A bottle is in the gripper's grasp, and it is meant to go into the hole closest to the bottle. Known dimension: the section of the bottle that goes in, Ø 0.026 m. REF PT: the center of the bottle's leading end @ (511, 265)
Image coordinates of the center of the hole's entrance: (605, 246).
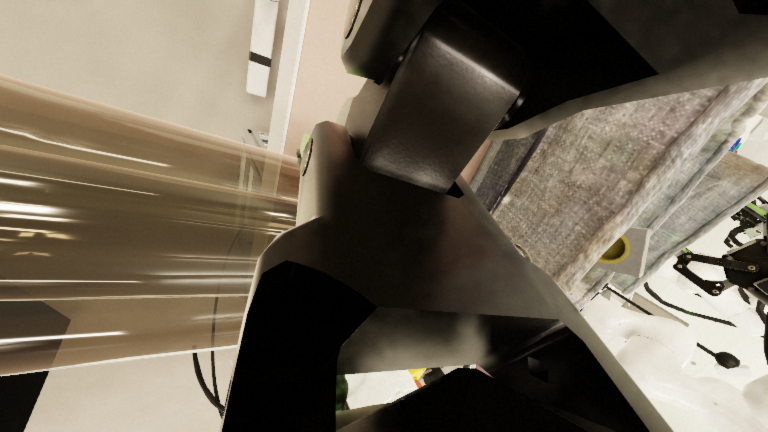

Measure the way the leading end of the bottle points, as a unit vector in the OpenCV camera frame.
[0.81, 0.16, 0.56]
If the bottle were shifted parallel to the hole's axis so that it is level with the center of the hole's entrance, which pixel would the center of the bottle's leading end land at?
(608, 239)
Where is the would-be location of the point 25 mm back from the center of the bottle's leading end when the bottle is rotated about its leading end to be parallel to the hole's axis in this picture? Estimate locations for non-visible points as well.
(485, 272)
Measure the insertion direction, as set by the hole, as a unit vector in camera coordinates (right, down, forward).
[0.81, -0.03, 0.58]
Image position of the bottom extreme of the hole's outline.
(605, 260)
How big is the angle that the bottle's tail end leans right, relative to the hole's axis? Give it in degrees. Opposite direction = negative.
-1
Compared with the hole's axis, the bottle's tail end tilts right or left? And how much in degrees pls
Left, 1°
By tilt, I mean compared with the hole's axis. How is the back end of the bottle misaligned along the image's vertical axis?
Tilted up
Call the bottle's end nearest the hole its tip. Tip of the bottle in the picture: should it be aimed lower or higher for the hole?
higher
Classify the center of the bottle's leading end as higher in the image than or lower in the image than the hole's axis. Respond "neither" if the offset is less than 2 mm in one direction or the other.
Higher
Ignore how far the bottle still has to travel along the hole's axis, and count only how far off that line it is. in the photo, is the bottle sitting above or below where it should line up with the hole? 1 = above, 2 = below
1
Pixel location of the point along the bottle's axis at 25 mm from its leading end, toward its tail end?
(485, 262)
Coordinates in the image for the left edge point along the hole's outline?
(588, 244)
